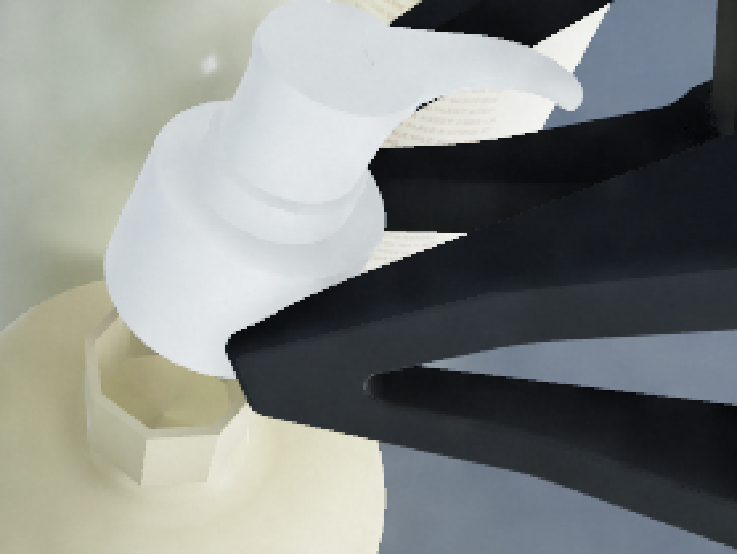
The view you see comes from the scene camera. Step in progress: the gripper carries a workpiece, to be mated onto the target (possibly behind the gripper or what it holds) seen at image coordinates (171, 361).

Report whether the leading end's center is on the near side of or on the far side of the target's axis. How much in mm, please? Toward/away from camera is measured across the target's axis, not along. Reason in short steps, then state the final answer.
Leading end at [212, 284], target at [171, 361]
Gap along the axis ≈ 6.6 mm
Pushed straight on, it lands at [207, 310]
Its miss has a component of 56.9 px to the far side
Scale that way ≈ 6.29 px/mm
Offset = 56.9 / 6.29 = 9.0 mm
Answer: 9.0 mm to the far side
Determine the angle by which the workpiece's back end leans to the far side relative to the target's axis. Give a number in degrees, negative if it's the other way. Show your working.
Leading end at [212, 284]
30 mm back along its center line: [304, 122]
If it were straight, that would be at [241, 134]
The difference has a component of 26.2 px to the far side
At about 6.93 px/mm, that's 26.2 / 6.93 = 3.8 mm
Its back end leans asin(3.8 / 30) = 7° that way, so its leading end points to the near side
Answer: 7
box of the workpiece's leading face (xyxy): [105, 201, 318, 378]
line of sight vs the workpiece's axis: 43°
